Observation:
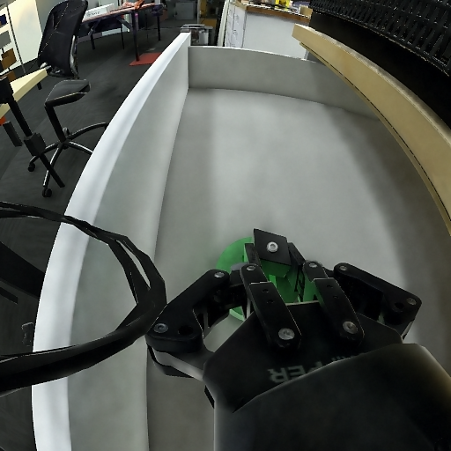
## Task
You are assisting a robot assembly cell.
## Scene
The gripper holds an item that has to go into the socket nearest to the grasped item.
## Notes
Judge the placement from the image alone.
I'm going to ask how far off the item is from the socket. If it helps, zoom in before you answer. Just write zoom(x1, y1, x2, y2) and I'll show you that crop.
zoom(210, 230, 320, 340)
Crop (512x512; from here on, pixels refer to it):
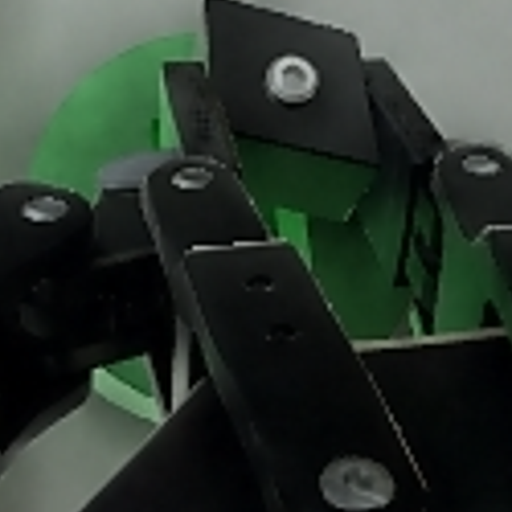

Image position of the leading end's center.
(266, 141)

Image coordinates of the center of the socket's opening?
(232, 210)

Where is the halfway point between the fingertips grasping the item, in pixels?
(273, 114)

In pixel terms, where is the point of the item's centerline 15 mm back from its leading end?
(281, 104)

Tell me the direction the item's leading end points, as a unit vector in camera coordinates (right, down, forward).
[0.00, 0.54, 0.84]

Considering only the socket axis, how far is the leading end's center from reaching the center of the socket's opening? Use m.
0.0049 m

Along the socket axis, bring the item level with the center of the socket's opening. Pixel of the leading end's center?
(259, 152)

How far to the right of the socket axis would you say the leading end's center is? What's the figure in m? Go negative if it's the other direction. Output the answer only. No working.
0.0057

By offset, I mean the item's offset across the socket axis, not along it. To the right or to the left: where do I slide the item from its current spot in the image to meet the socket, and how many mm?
To the left, 5.7 mm

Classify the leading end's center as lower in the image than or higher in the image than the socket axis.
Higher

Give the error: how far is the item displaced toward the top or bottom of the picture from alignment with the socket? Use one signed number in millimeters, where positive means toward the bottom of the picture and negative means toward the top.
-11.2 mm
